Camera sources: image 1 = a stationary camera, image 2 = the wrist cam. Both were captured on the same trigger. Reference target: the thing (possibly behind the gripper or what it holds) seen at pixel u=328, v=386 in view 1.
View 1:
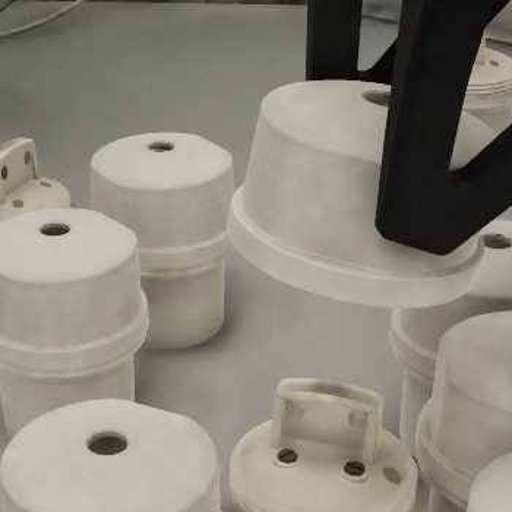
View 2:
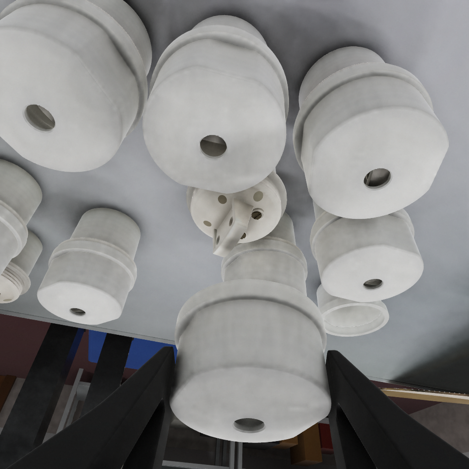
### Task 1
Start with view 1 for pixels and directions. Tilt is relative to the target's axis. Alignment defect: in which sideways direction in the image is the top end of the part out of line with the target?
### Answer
Right
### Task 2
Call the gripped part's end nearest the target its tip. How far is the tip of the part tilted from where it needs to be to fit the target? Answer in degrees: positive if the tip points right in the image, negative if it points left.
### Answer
-9°
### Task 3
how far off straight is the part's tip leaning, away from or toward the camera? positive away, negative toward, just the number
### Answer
-3°
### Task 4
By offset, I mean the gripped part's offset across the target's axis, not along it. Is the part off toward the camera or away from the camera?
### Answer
toward the camera
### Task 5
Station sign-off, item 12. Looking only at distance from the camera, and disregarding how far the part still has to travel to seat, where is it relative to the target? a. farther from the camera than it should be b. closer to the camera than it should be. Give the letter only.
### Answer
b
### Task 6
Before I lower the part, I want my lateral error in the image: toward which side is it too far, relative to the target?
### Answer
The right.
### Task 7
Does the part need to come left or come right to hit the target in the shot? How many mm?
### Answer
Left, 3 mm
